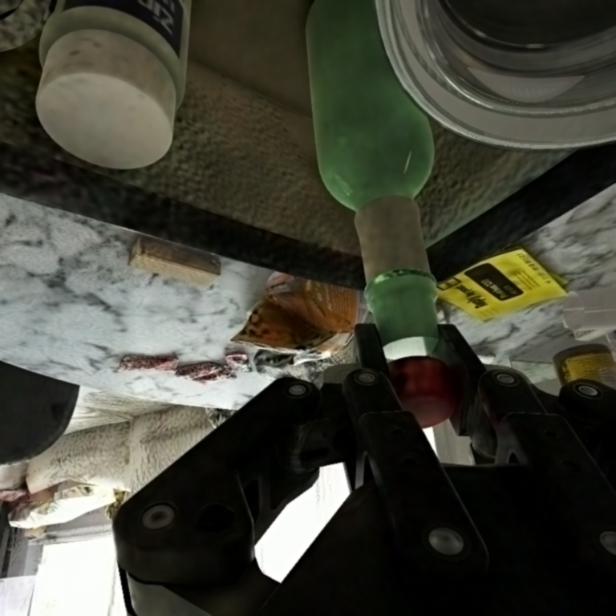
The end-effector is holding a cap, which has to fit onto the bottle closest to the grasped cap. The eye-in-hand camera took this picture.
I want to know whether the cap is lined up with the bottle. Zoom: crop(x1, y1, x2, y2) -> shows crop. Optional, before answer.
crop(310, 280, 500, 470)
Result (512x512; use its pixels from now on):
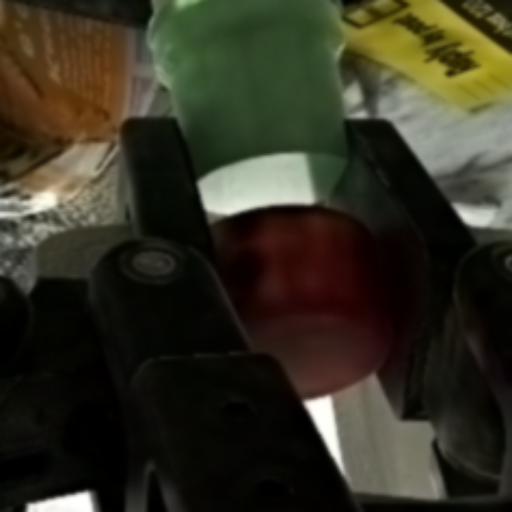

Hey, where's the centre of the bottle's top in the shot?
(271,185)

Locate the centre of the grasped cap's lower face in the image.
(272,259)

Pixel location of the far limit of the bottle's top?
(276,213)

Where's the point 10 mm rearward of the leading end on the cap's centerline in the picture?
(285,334)

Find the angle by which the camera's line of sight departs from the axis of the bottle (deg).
70 degrees

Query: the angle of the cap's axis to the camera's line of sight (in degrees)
58 degrees

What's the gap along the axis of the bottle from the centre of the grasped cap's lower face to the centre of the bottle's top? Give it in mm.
12 mm

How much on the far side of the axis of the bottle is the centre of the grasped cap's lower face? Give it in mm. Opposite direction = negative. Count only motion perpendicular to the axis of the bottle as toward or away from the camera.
-9

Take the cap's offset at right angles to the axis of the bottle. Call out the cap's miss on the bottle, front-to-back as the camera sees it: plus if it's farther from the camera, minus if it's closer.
-9 mm

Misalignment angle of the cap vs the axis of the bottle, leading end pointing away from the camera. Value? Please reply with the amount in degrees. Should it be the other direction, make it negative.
15

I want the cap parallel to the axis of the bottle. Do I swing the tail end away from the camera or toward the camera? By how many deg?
away, 15 degrees
